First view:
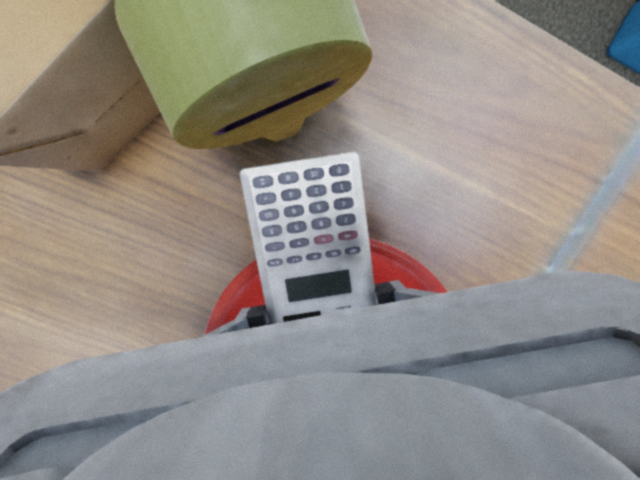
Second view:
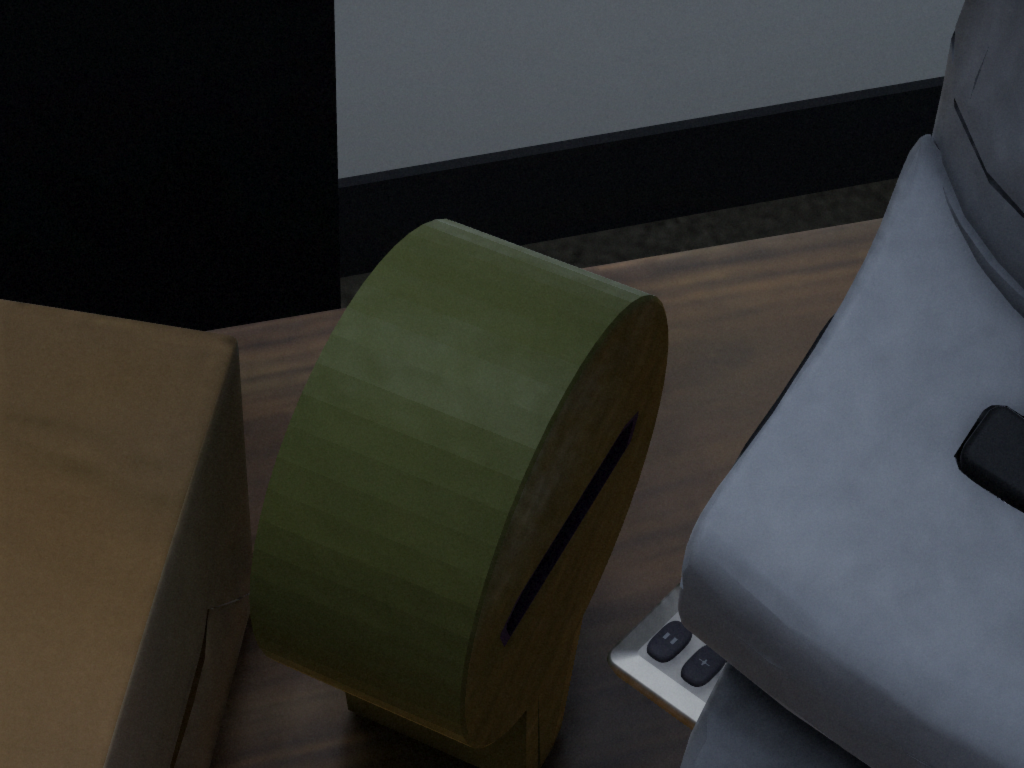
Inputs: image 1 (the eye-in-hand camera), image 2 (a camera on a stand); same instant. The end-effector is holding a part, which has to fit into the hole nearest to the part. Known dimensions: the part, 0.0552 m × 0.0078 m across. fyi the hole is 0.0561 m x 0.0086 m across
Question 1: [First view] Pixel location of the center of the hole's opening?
[276, 107]
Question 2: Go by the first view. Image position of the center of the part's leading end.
[298, 160]
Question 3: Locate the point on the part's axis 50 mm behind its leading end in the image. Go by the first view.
[315, 264]
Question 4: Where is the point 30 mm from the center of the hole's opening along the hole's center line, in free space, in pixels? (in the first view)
[303, 171]
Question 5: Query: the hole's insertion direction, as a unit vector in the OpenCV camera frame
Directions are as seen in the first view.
[-0.39, -0.91, -0.17]
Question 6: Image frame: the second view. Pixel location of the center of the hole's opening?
[572, 523]
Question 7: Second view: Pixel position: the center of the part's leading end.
[694, 572]
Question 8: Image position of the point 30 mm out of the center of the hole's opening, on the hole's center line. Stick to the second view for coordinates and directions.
[720, 583]
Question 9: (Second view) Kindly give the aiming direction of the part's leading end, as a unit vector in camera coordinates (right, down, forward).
[-0.76, -0.51, 0.40]
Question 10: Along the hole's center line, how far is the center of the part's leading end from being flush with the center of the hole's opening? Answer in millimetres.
24.8 mm
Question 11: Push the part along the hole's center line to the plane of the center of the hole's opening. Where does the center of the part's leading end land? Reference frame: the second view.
[572, 523]
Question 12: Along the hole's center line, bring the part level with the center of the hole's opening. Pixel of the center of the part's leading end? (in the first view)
[276, 107]
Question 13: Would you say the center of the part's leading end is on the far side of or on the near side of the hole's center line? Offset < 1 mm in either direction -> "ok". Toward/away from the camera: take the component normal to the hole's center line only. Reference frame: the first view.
ok
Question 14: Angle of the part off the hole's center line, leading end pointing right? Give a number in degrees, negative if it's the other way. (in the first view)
14
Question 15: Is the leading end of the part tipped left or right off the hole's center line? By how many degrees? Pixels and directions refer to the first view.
right, 14°
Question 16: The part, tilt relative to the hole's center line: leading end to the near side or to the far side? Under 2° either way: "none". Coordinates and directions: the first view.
none
